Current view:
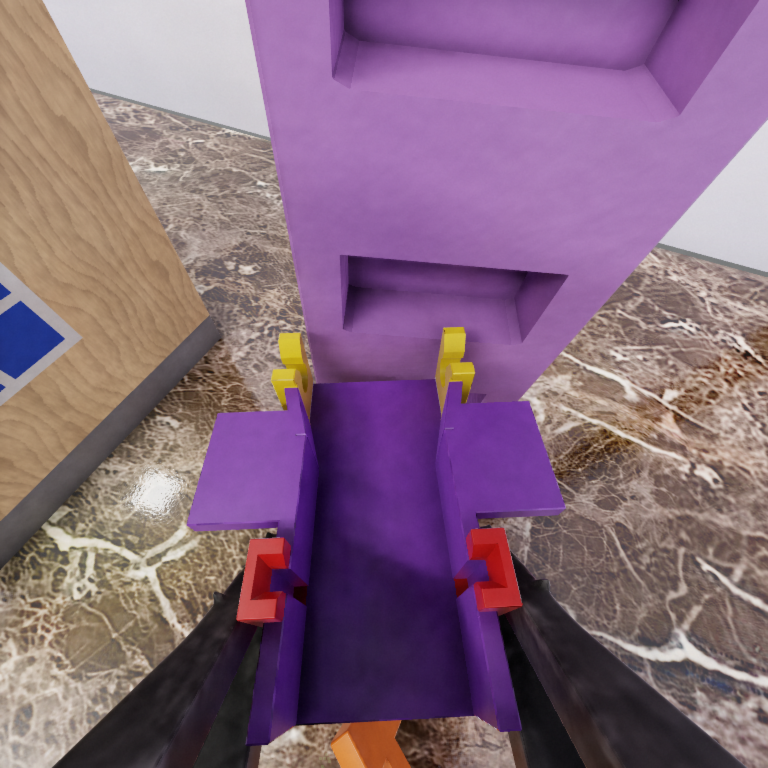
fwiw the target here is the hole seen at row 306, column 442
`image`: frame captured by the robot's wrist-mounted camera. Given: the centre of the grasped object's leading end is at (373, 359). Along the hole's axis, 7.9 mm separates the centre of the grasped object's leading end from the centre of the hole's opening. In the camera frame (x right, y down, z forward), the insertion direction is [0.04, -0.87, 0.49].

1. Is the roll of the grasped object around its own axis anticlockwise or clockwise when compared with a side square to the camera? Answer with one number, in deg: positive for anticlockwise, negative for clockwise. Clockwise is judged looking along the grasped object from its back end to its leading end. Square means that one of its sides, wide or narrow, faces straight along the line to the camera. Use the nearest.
+1
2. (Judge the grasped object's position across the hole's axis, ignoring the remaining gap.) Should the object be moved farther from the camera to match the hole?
No
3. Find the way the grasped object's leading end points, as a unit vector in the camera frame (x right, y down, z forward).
[-0.04, -0.79, 0.61]
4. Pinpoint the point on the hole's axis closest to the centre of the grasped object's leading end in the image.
(443, 326)
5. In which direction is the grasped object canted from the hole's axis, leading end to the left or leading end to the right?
Left
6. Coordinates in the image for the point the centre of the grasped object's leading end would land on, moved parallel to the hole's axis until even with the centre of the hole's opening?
(374, 341)
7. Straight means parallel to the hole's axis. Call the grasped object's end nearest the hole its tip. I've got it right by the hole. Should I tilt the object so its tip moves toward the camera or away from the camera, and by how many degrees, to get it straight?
Tip toward the camera, 8°
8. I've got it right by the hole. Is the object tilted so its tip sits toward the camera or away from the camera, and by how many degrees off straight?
Tip away from the camera, 8°
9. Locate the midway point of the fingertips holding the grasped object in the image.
(380, 548)
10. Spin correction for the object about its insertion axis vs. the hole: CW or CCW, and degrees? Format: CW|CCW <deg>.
CW 5
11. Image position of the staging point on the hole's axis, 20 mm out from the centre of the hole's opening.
(445, 361)
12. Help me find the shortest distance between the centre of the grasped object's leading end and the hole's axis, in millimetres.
29 mm
